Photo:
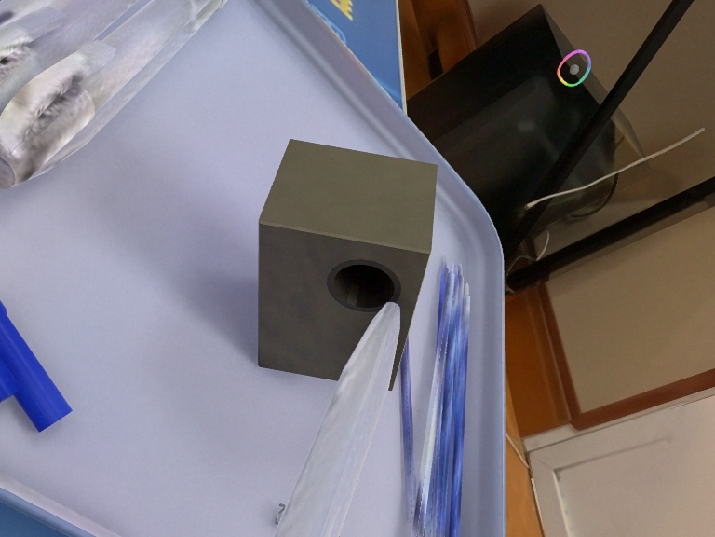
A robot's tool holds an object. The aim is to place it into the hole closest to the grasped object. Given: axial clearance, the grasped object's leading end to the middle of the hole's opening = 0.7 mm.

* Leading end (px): (392, 306)
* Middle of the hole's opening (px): (363, 286)
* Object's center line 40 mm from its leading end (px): (324, 489)
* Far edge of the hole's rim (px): (361, 307)
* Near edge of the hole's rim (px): (366, 264)
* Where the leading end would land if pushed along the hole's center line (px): (393, 304)

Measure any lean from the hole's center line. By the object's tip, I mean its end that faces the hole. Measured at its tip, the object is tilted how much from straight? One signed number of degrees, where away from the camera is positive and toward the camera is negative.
-7°

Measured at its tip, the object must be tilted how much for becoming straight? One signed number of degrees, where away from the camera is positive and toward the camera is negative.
+7°

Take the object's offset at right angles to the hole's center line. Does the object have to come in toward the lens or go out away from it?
in

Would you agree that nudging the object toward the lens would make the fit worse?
No

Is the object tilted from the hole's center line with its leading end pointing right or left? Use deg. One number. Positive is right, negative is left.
11
